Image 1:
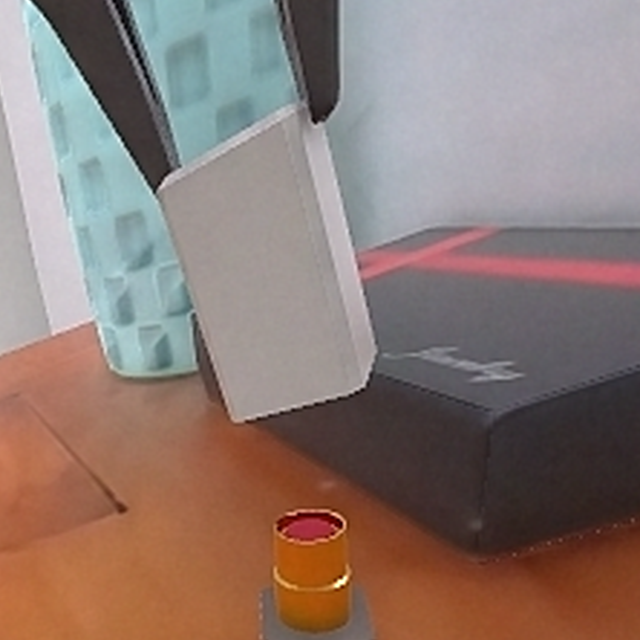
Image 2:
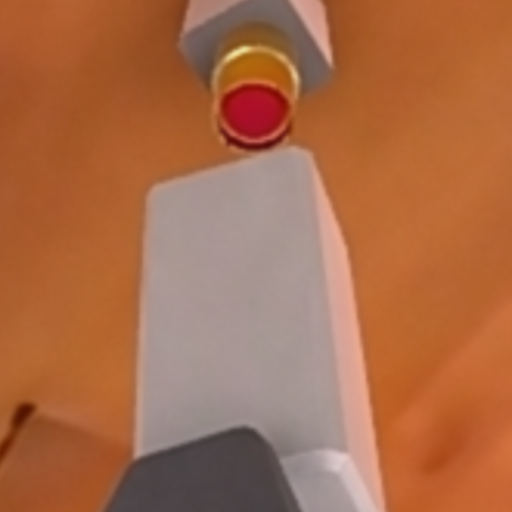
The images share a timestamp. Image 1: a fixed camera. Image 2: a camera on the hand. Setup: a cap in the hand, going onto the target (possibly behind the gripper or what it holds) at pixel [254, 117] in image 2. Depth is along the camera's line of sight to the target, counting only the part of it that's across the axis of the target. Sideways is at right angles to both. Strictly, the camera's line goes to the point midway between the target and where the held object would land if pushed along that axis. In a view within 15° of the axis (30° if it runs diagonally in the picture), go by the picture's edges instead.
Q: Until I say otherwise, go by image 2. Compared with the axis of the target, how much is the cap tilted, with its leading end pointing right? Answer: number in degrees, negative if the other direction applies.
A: -3
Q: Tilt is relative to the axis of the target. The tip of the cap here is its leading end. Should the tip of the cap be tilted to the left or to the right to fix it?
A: The tip should be tilted to the right.
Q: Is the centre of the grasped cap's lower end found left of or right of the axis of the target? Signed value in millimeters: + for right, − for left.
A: -0.2
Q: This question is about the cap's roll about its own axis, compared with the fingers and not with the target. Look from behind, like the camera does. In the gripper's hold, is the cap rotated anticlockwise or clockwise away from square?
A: It's rotated clockwise by 13 degrees.
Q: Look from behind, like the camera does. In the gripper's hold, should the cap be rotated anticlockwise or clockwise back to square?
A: It should be rotated anticlockwise by 13 degrees.
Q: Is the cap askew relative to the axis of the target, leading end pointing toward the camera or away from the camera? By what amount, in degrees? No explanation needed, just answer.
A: Toward, 11°
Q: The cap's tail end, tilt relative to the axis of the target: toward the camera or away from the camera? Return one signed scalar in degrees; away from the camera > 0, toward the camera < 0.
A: 11
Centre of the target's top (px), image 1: (308, 525)
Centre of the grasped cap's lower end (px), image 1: (302, 386)
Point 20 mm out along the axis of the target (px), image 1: (304, 439)
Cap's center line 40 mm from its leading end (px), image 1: (239, 163)
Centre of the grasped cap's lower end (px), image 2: (250, 224)
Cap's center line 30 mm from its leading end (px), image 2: (261, 418)
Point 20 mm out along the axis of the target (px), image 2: (252, 182)
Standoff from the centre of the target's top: 30.8 mm
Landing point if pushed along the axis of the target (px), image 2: (253, 117)
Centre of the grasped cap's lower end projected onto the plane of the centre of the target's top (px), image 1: (309, 525)
